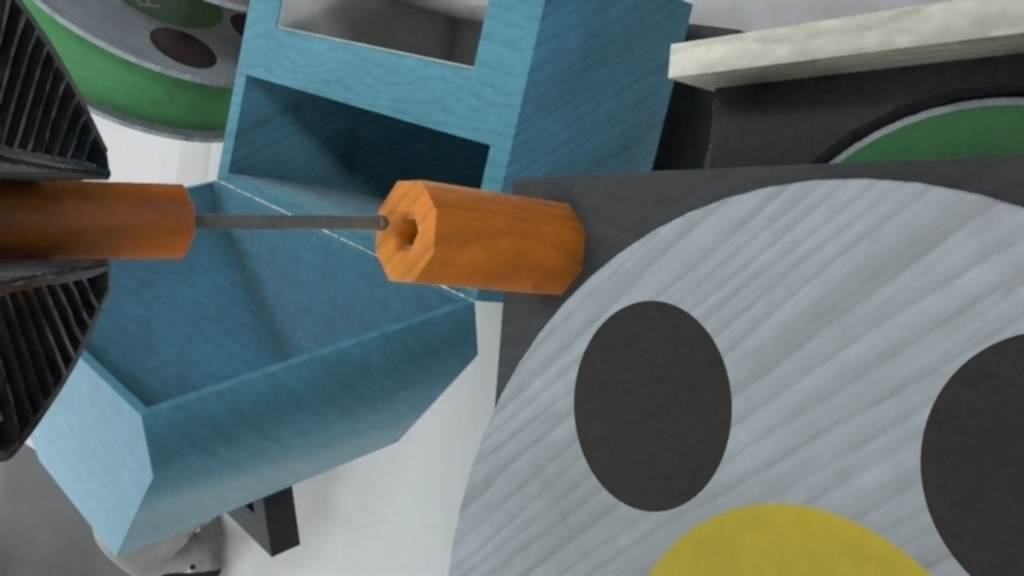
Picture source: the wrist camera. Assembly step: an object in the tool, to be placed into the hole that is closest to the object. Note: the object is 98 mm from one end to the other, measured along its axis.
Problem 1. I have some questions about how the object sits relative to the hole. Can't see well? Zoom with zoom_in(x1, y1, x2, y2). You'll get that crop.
zoom_in(250, 90, 480, 320)
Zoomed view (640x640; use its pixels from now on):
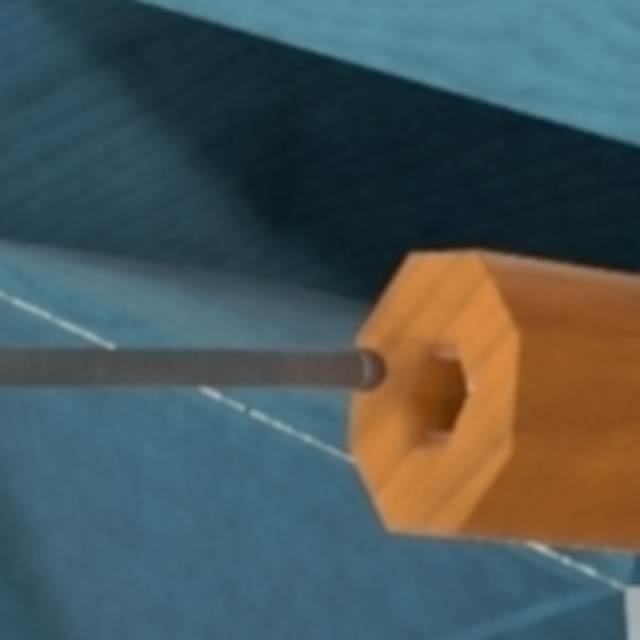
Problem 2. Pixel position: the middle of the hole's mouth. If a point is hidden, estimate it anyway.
(430, 392)
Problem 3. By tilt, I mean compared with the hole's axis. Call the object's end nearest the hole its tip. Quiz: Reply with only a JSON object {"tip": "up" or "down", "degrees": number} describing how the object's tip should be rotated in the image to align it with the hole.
{"tip": "down", "degrees": 6}
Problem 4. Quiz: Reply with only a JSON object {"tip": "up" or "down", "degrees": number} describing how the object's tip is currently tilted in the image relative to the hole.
{"tip": "up", "degrees": 6}
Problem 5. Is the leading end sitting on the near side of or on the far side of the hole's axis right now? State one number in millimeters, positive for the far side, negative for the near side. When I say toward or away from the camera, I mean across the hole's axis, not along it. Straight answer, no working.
5.4
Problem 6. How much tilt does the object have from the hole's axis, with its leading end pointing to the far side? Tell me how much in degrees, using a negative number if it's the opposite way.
1
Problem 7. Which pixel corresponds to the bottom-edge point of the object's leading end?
(382, 392)
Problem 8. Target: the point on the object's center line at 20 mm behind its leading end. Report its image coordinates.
(162, 368)
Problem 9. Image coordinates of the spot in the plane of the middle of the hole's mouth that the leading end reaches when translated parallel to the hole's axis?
(392, 371)
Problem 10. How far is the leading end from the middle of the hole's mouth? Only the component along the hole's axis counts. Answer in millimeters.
0.9 mm
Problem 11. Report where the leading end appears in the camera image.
(383, 370)
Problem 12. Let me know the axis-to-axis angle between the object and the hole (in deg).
6
